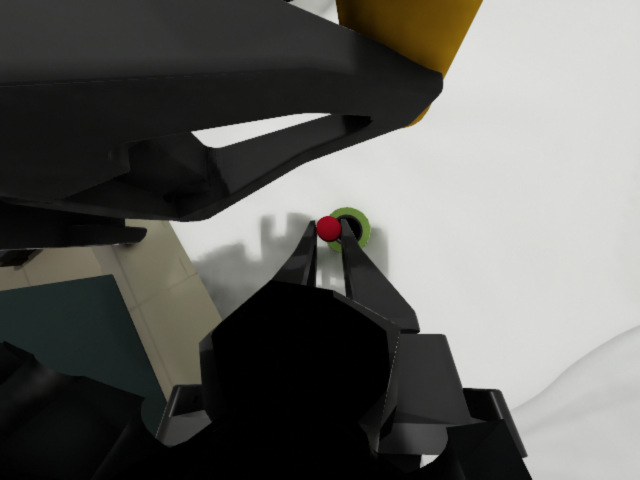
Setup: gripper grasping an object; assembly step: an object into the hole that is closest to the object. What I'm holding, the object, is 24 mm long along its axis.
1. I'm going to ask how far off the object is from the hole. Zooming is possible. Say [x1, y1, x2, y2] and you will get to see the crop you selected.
[290, 170, 400, 280]
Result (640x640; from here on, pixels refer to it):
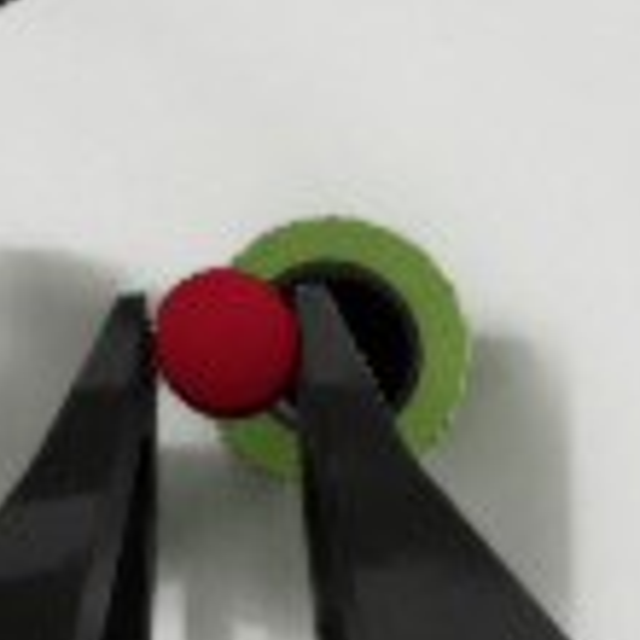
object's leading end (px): x=225, y=347
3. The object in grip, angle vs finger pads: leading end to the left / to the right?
left
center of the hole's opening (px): x=327, y=352
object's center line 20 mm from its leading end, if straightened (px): x=192, y=342
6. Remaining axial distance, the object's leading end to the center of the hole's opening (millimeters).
Hard to tell when looking along the axis: probably 10 to 27 mm. A look from the side would settle it.
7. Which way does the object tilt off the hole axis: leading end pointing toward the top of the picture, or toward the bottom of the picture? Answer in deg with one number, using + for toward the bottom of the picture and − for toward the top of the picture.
-1
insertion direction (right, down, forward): [0.22, -0.02, 0.98]
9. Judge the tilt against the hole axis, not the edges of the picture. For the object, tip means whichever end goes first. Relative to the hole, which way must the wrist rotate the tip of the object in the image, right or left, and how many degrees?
Right, 14 degrees
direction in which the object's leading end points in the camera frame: [-0.02, -0.04, 1.00]
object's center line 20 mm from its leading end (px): x=238, y=345
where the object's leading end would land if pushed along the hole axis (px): x=244, y=350
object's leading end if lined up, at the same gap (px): x=316, y=349
